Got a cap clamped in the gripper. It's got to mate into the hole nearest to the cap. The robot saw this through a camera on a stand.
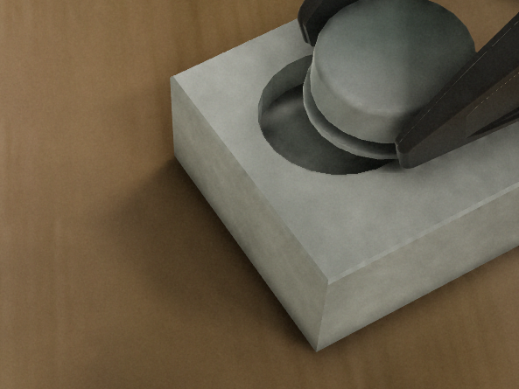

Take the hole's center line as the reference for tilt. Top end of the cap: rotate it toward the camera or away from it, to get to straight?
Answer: Away
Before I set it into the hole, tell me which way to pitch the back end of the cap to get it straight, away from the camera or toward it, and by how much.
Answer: Away from the camera by 3°
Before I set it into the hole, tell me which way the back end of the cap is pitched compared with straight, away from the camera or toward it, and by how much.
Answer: Toward the camera by 3°
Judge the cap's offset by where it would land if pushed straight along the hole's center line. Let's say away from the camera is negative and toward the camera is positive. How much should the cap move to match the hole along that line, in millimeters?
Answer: +3 mm
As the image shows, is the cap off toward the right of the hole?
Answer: Yes
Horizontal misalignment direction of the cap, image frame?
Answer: right
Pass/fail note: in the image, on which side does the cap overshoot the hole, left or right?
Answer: Right
